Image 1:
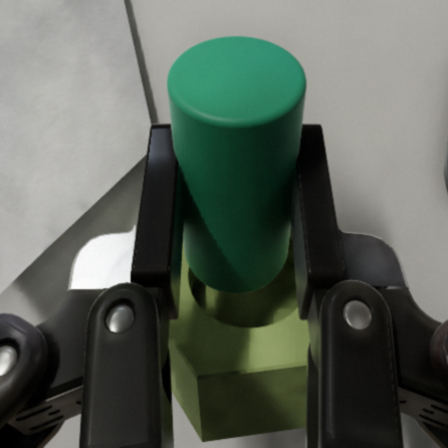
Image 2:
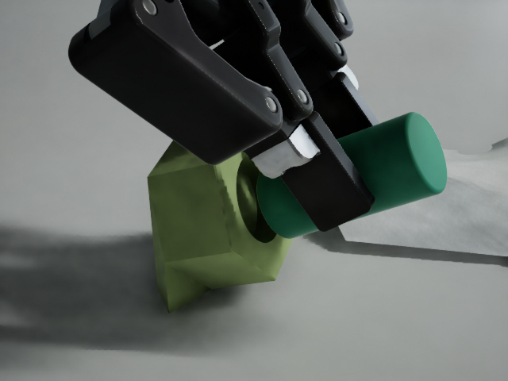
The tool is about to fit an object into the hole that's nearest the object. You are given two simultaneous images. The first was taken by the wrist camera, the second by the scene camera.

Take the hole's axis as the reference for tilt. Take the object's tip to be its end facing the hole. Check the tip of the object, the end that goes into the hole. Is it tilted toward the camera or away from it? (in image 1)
Away from it
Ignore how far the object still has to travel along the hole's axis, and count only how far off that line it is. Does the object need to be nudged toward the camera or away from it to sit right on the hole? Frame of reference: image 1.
Toward it
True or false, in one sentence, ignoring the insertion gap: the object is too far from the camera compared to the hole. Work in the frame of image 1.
True, it is too far from the camera.
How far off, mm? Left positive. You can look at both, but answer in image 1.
3.4 mm
